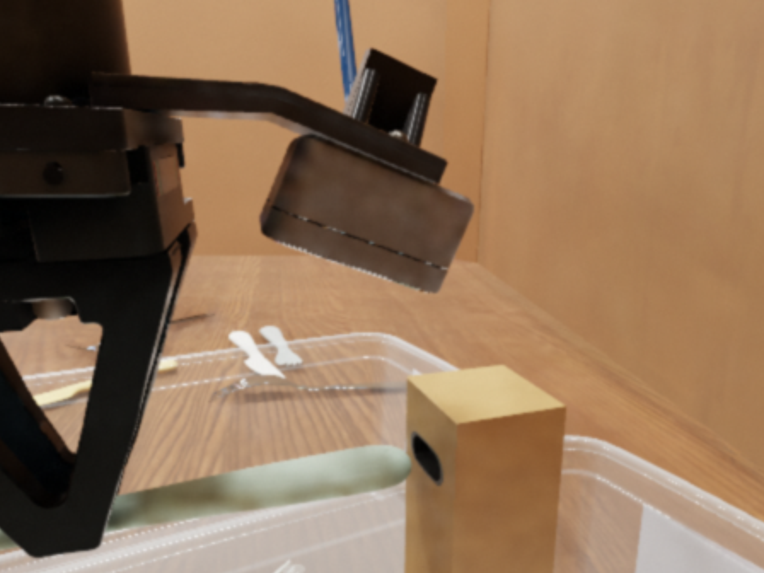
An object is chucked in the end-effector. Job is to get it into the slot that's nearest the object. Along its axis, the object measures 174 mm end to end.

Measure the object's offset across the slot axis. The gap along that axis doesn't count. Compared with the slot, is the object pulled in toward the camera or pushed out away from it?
Pushed out

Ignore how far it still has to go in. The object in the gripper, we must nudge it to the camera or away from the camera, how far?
To the camera, 7.5 mm.

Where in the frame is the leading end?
x=409, y=460

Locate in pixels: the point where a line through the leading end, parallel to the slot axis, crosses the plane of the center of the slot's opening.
x=418, y=459

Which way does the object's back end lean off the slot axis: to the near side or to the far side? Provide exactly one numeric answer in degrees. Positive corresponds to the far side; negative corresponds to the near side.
-1

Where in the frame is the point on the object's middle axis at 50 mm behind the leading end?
x=238, y=491

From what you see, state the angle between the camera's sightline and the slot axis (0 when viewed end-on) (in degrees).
71°

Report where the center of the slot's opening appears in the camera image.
x=426, y=457

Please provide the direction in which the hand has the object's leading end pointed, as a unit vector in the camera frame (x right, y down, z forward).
[0.87, -0.08, 0.49]

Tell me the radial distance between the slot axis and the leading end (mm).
7.5 mm
